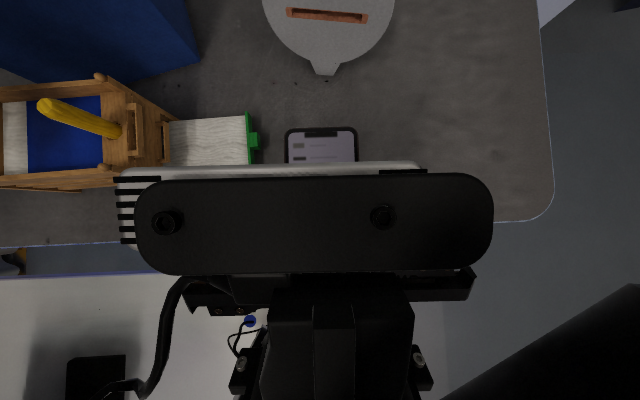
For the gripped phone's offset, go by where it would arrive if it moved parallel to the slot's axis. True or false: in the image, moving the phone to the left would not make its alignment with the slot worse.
True
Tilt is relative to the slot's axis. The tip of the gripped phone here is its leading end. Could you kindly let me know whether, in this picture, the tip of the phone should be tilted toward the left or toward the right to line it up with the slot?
The tip should be tilted toward the right.
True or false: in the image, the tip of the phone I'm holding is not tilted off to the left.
False
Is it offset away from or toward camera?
Toward
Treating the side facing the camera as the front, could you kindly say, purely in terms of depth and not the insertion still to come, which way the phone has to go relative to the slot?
Toward the back
